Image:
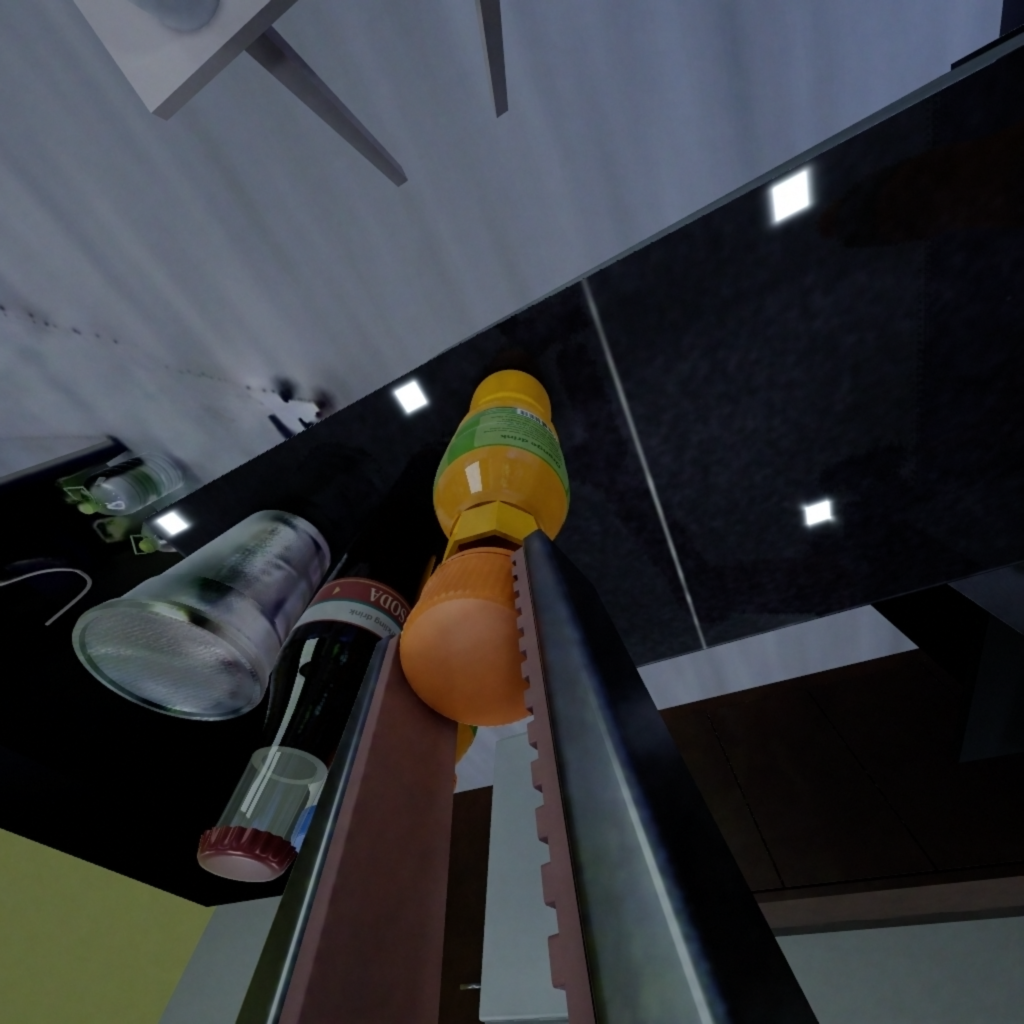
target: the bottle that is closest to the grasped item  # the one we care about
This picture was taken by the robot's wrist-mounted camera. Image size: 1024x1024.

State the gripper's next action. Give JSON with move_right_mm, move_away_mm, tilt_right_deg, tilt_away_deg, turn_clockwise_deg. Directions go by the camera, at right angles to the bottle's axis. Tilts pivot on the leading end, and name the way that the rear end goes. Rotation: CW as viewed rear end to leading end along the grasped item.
{"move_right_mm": -0.8, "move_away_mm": -1.7, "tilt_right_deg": 7, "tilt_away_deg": 13, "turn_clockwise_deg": 0}
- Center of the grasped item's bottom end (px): (492, 612)
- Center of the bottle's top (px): (493, 574)
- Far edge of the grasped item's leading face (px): (484, 670)
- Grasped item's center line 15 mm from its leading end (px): (478, 656)
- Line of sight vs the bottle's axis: 40°
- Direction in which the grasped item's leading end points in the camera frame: [0.12, -0.29, 0.95]
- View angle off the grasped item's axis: 34°
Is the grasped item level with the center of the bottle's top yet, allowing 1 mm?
No
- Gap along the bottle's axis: 11 mm
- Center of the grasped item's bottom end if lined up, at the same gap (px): (489, 607)
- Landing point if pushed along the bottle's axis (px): (495, 579)
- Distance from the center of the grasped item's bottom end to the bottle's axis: 2 mm
